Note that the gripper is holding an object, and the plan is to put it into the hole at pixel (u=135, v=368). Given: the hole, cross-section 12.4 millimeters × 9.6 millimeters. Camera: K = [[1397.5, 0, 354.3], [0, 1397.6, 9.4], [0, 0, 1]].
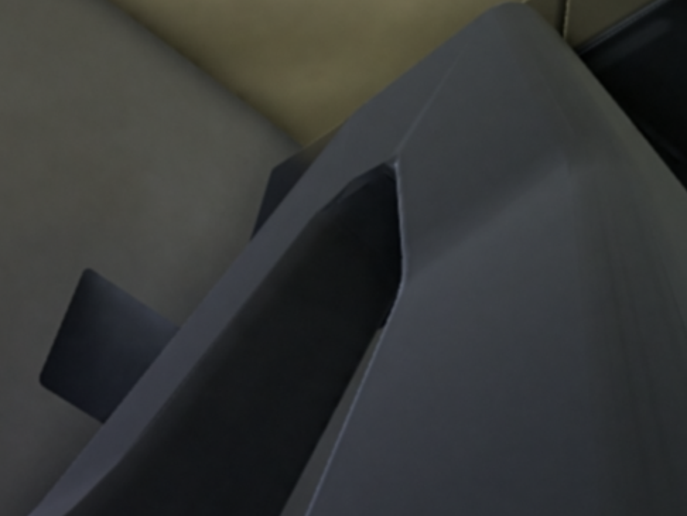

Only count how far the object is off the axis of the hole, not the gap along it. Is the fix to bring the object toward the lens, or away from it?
Toward the lens, 12 mm.

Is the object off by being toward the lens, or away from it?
Away from the lens, 12 mm.

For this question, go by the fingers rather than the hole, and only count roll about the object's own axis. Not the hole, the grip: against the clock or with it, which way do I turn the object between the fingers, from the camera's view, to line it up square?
with
